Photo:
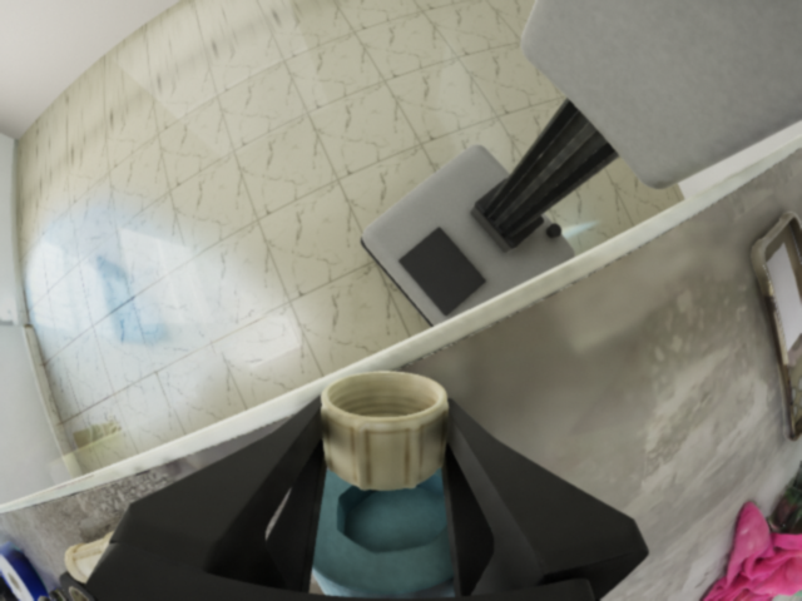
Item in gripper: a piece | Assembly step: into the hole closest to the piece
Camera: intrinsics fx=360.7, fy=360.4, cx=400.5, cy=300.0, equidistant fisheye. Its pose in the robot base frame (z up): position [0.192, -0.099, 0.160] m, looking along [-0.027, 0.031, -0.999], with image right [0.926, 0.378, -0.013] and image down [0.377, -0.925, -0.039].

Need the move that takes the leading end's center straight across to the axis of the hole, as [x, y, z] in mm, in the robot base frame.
[0.8, -0.8, 3.5]

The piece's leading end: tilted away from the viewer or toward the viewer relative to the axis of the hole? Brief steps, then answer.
Leading end at (385,460)
20 mm back along its center line: (384,406)
If it were straight, that would be at (374,410)
The difference has a component of 2.6 px away from the viewer
At about 1.66 px/mm, that's 2.6 / 1.66 = 1.6 mm
Its rear end leans asin(1.6 / 20) = 5° that way, so its leading end points toward the viewer
Answer: toward

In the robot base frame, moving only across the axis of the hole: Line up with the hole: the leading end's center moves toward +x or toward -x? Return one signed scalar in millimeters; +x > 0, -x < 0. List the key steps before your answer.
Move to the right ≈ -0.2 mm, along [0.83, 0.53, -0.14]
Move away from the viewer ≈ -3.7 mm, along [-0.27, 0.17, -0.95]
x: -0.2 × 0.83 + -3.7 × -0.27 = 0.8 mm
Answer: 0.8

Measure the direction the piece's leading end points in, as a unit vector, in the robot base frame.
[0.36, -0.91, -0.19]

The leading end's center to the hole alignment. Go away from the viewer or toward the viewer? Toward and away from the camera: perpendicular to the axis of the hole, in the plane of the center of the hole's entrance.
toward

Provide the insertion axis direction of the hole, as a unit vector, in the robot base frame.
[0.48, -0.83, -0.29]

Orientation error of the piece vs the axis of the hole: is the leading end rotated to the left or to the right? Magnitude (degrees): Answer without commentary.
9° left

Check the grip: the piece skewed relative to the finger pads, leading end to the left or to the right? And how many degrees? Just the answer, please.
1° right
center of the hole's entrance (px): (394,505)
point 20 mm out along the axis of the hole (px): (385,464)

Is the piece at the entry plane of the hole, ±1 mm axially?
no
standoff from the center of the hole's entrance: 18.7 mm
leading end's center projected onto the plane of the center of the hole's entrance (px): (393,498)
